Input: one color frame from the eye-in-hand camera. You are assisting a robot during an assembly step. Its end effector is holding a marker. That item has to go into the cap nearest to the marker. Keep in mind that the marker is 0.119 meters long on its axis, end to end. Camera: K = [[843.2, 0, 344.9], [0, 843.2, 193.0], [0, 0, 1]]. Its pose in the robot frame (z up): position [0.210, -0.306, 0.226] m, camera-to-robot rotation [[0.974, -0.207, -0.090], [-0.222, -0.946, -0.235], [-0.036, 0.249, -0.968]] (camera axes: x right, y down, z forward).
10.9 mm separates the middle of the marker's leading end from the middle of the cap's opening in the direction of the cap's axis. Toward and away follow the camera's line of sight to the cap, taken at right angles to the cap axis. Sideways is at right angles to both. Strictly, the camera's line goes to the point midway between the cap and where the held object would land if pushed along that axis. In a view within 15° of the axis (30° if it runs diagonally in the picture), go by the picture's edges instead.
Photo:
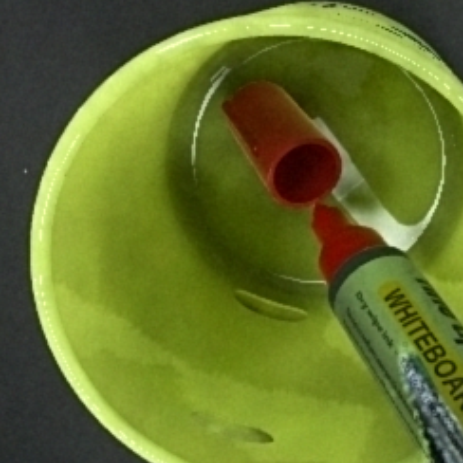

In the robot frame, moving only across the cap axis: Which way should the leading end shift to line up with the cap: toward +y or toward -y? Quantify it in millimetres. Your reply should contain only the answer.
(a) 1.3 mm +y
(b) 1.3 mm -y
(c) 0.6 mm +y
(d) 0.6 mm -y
a
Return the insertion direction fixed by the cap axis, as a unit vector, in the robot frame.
[-0.36, 0.37, -0.86]
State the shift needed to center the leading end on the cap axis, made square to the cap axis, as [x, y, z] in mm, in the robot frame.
[1.9, 1.3, -0.2]
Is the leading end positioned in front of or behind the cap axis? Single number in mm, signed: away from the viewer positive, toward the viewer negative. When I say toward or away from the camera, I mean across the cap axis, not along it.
0.5
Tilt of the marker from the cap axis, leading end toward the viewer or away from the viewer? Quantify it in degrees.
toward, 2 degrees
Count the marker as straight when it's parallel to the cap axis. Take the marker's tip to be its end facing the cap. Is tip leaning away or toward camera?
toward
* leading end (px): [316, 205]
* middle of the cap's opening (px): [305, 173]
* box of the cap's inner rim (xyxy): [273, 143, 336, 203]
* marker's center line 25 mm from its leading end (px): [365, 276]
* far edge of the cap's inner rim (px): [321, 195]
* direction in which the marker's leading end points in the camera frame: [-0.40, -0.53, 0.75]
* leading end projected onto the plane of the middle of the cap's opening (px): [298, 181]
